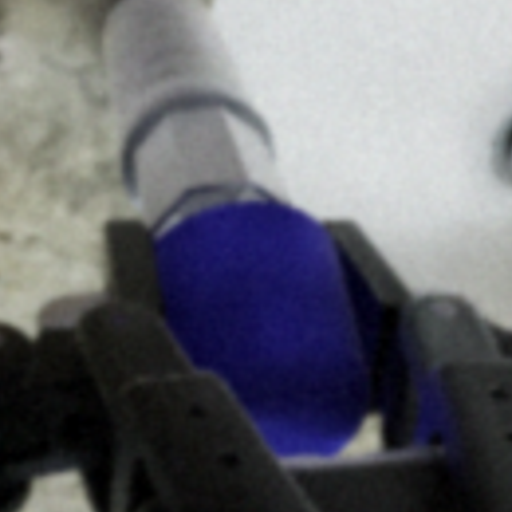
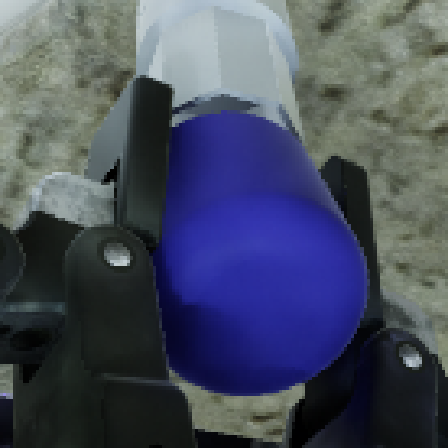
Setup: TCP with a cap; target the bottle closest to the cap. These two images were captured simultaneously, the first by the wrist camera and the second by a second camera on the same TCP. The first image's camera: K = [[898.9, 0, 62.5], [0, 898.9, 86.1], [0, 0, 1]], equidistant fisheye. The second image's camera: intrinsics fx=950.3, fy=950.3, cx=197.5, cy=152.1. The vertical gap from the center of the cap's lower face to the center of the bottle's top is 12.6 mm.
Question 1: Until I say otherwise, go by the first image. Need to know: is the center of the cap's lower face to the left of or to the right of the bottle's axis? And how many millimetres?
Right, 1.2 mm
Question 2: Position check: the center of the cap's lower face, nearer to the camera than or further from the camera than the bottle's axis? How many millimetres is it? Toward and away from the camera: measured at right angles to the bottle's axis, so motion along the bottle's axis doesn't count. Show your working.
The first image: leading end at (238,274), bottle at (223,247)
The second image: leading end at (221,204), bottle at (226,155)
Let g be the gap along the axis, d the offset away from the first image's camera, and s the offset to the right in the first image
s ≈ 1.2 mm
In the first image it looks 5.6 mm out along the axis: 0.58 g + 0.82 d - 0.01 s = 5.6
In the second image it looks 8.7 mm out along the axis: 0.58 g - 0.79 d - 0.17 s = 8.7
Solving: g = 12.6 mm, d = -2.0 mm
So: Nearer, 2.0 mm
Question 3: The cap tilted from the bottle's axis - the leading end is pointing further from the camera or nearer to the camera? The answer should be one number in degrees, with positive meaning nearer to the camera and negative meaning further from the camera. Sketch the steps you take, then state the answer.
Leading end at (238,274)
30 mm back along its center line: (261,412)
If it were straight, that would be at (273,385)
The difference has a component of 25.3 px further from the camera
At about 4.43 px/mm, that's 25.3 / 4.43 = 5.7 mm
Its rear end leans asin(5.7 / 30) = 11° that way, so its leading end points nearer to the camera
So: 11
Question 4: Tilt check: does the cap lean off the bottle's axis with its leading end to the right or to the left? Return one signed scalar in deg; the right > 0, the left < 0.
6
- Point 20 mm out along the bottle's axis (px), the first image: (242,309)
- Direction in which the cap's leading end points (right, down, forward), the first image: [0.01, -0.58, 0.81]
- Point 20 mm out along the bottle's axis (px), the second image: (232,222)
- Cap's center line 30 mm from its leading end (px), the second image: (255,296)
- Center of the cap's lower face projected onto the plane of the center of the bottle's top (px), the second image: (218,163)
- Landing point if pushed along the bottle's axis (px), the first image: (226,237)
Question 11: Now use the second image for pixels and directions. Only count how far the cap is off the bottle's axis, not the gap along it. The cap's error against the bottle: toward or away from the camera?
Away
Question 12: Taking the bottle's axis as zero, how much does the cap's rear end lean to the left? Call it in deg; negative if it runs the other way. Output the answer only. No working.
-8
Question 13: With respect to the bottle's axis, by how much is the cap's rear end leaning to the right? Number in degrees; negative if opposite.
8
